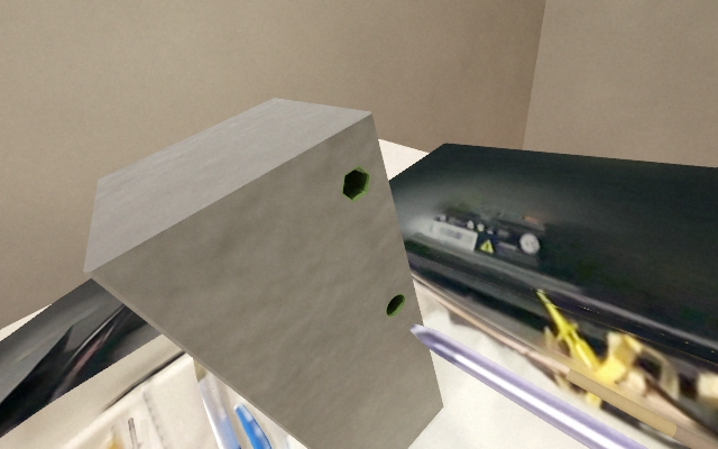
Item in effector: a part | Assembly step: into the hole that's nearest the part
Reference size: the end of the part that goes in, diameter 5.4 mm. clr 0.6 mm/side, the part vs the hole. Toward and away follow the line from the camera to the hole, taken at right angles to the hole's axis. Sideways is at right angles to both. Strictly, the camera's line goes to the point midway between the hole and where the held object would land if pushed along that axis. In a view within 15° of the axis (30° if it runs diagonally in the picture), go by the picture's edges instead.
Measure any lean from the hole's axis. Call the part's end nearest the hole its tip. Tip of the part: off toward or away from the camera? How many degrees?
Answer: Toward, 10.6°
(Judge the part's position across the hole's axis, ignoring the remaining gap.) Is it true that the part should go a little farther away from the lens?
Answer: No
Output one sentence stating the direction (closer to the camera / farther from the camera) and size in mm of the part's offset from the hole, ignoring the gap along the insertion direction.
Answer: The part is 4.3 mm farther from the camera.
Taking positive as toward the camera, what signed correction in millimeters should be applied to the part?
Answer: +4.3 mm
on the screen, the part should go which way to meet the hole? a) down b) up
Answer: b
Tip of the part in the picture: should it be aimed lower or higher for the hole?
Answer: higher
